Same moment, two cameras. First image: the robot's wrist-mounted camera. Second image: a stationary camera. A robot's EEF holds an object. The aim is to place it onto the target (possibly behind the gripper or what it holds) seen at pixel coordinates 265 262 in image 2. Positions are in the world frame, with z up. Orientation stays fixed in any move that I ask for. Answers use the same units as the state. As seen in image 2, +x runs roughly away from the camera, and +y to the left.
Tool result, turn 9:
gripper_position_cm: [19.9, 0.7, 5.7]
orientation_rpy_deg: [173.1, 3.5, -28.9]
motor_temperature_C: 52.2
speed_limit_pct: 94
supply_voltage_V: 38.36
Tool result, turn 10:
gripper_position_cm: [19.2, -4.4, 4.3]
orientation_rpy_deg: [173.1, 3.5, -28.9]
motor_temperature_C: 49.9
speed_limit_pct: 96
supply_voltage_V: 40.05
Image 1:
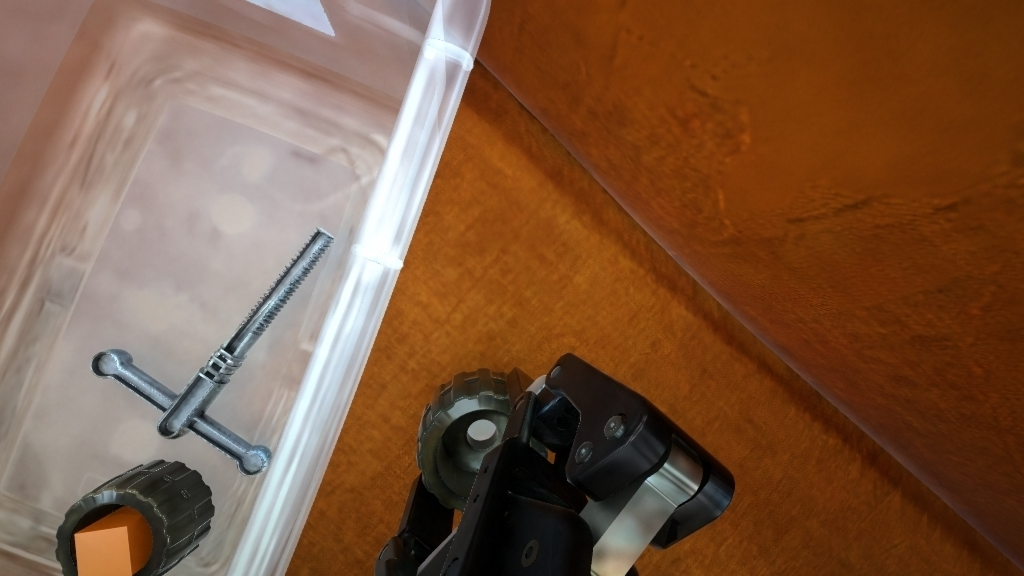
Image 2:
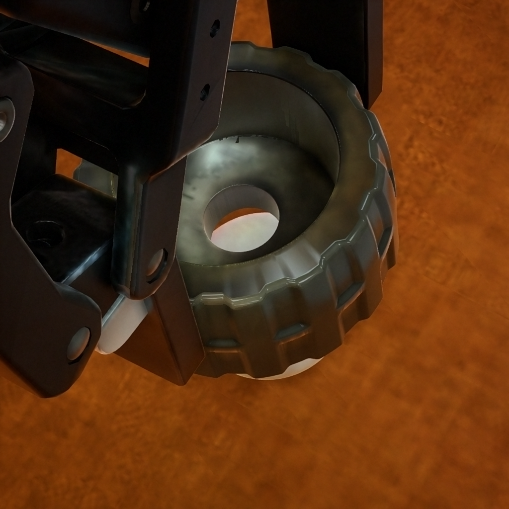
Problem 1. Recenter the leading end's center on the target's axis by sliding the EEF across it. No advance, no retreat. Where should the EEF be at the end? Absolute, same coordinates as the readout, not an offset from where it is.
[19.0, -4.8, 4.3]

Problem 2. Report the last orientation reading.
[173.1, 3.5, -28.9]

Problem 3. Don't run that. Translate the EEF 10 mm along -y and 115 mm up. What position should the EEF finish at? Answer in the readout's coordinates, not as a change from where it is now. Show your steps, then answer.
Now at [19.2, -4.4, 4.3]
Move by [0.0, -1.0, 11.5]
x: 19.2 + 0.0 = 19.2
y: -4.4 - 1.0 = -5.4
z: 4.3 + 11.5 = 15.8
Final answer: [19.2, -5.4, 15.8]

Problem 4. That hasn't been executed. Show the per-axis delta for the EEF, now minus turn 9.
[-0.7, -5.1, -1.4]
